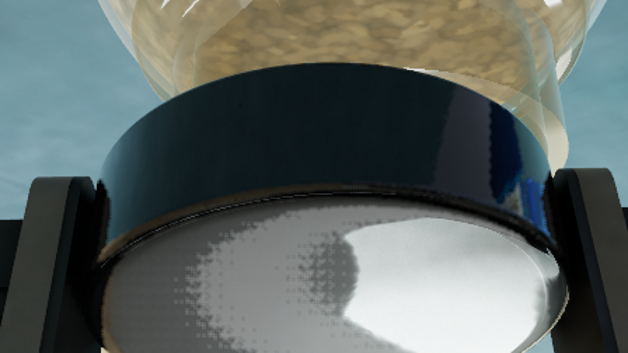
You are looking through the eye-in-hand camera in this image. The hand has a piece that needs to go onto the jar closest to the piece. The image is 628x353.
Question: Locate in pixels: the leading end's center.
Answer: (328, 208)

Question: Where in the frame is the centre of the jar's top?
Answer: (370, 173)

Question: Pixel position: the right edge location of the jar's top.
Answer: (566, 164)

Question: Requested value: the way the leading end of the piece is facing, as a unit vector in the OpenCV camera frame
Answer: [-0.06, -0.81, 0.58]

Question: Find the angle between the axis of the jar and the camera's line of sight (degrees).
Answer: 64.5 degrees

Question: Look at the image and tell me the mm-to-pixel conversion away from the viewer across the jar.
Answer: 2.8

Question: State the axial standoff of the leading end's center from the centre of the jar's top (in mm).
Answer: 6.7 mm

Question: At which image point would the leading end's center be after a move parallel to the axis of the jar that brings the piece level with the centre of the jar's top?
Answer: (326, 167)

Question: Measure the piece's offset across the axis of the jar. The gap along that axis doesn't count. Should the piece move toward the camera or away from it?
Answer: away

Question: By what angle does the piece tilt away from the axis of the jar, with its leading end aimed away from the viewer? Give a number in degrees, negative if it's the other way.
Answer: 9.2

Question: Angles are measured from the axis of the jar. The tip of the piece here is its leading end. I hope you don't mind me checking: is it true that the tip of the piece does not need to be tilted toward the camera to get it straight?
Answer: No
